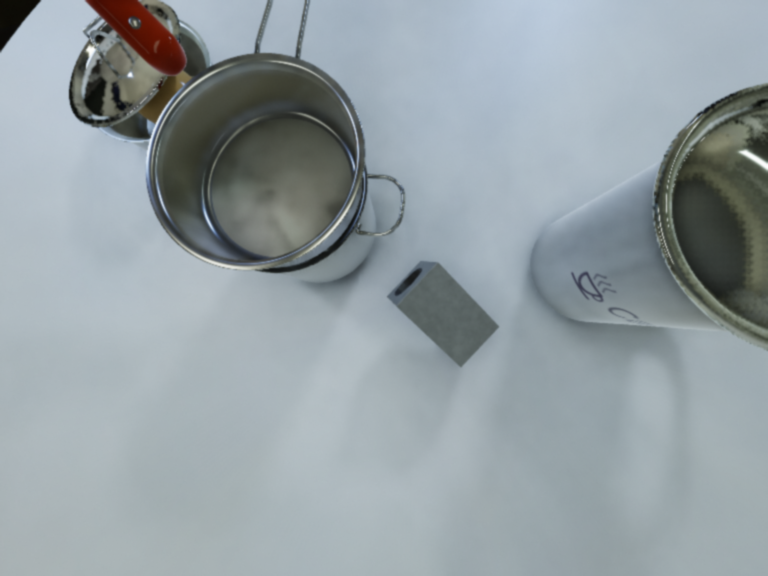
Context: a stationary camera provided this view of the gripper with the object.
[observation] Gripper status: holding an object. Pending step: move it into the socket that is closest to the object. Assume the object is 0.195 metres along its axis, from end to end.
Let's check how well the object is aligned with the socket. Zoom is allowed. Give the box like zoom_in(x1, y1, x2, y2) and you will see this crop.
zoom_in(60, 0, 480, 420)
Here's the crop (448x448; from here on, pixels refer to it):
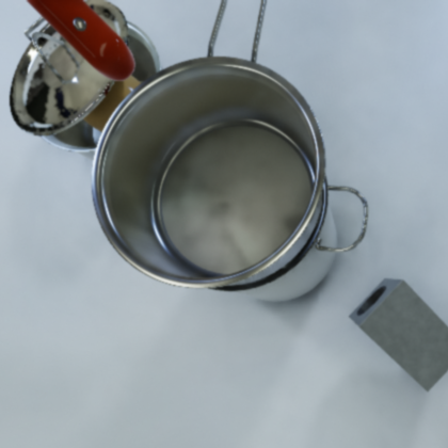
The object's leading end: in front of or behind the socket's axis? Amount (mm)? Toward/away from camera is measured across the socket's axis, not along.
Hard to tell from this view: probably between 4.0 mm in front and 6.0 mm behind. A closer look or another angle would help.
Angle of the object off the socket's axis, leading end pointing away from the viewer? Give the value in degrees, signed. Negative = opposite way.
0
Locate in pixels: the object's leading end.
(127, 72)
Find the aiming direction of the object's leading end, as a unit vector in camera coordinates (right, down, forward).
[0.71, 0.68, 0.20]
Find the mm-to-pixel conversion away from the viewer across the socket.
0.5
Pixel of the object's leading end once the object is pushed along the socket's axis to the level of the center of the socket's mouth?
(365, 305)
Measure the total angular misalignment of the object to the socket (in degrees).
0
